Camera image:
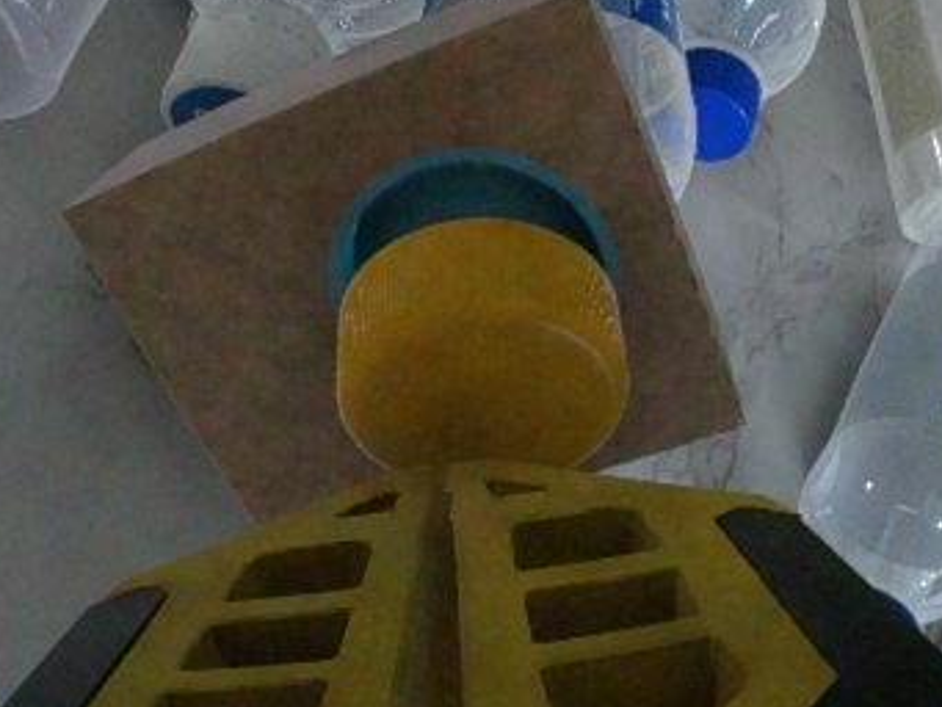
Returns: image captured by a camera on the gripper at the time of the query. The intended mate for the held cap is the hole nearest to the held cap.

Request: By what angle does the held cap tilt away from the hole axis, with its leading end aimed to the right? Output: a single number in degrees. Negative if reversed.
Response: -10
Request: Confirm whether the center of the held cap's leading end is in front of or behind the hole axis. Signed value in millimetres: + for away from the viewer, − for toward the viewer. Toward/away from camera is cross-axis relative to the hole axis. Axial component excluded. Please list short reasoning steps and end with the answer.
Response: Leading end at (479, 328), hole at (472, 288)
Gap along the axis ≈ 13.6 mm
Pushed straight in, it lands at (488, 273)
Its miss has a component of 17.2 px toward the viewer
Scale that way ≈ 7.35 px/mm
Offset = 17.2 / 7.35 = 2.3 mm
Answer: -2.3
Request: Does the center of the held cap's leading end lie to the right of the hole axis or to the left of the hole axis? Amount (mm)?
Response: 1.6 mm right
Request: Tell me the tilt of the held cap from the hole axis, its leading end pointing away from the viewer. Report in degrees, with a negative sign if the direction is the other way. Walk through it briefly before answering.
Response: If it were straight, the held cap would be seen about 30° from end-on
It's seen about 44° from end-on
Its rear end leans 44 - 30 = 14° away from the viewer, so its leading end points toward the viewer
Answer: -14
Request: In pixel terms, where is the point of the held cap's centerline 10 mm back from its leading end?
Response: (483, 396)
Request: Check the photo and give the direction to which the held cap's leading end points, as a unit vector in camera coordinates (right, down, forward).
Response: [-0.05, -0.63, 0.78]
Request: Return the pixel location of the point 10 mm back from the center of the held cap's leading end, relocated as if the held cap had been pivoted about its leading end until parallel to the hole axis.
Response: (470, 376)
